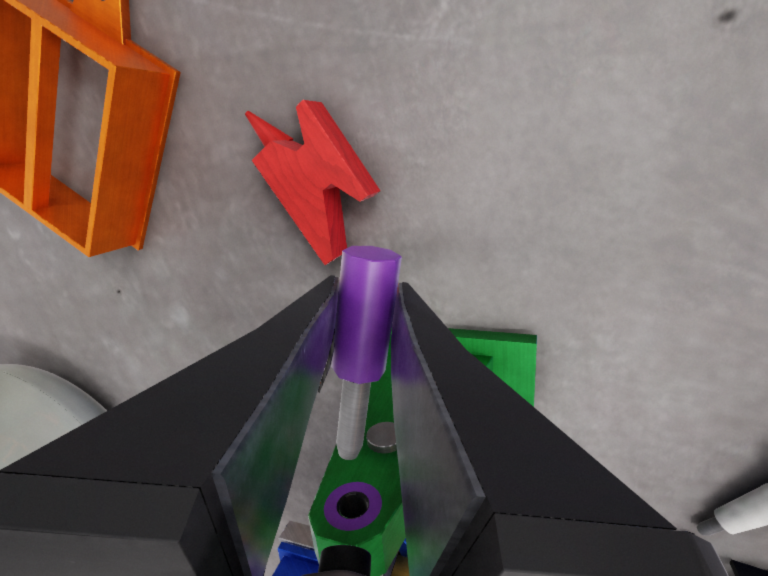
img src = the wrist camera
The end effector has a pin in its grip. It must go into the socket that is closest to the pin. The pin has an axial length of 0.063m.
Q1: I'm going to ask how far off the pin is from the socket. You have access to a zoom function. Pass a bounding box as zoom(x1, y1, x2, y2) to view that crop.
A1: zoom(190, 340, 400, 550)
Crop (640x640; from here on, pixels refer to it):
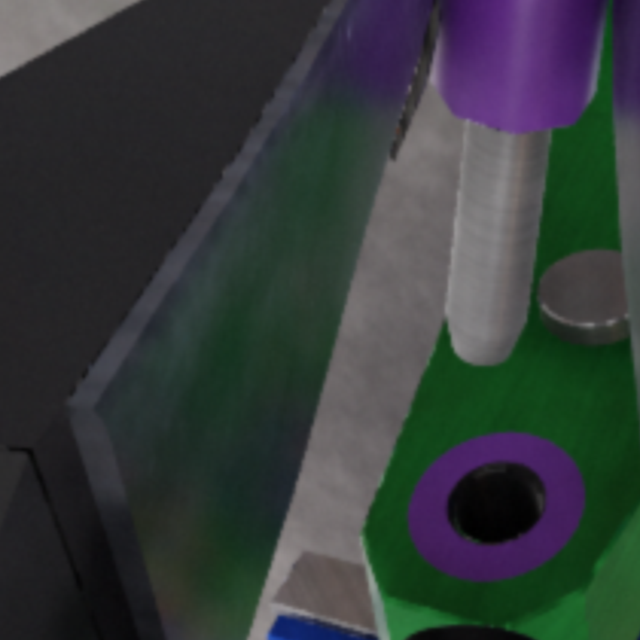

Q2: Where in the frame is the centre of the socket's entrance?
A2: (496, 502)

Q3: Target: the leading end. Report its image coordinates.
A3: (482, 346)

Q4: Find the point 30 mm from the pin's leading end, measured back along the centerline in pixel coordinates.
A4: (514, 81)

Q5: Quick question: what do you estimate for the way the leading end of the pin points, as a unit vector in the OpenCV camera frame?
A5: [-0.13, 0.94, 0.32]

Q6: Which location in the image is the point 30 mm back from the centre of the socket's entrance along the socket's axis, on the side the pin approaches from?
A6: (458, 254)

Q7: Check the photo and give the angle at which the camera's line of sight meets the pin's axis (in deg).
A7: 49°

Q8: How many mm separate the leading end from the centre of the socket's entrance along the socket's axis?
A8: 17.0 mm

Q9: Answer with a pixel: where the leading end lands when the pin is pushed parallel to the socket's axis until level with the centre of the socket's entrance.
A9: (502, 480)

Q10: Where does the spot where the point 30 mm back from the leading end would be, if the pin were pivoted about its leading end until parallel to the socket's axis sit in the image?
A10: (442, 79)

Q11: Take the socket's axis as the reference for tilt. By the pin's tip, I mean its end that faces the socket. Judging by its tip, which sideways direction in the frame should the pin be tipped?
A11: Right

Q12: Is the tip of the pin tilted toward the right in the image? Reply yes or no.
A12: no

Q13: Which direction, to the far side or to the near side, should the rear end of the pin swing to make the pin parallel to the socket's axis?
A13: far side

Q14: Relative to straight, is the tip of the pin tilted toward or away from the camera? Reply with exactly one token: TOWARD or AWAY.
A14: AWAY

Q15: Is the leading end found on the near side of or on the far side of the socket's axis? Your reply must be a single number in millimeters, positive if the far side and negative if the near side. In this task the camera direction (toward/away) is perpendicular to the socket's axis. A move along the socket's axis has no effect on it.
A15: 2.7

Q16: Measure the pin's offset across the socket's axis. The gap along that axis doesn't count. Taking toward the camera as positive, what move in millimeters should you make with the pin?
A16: 2.7 mm
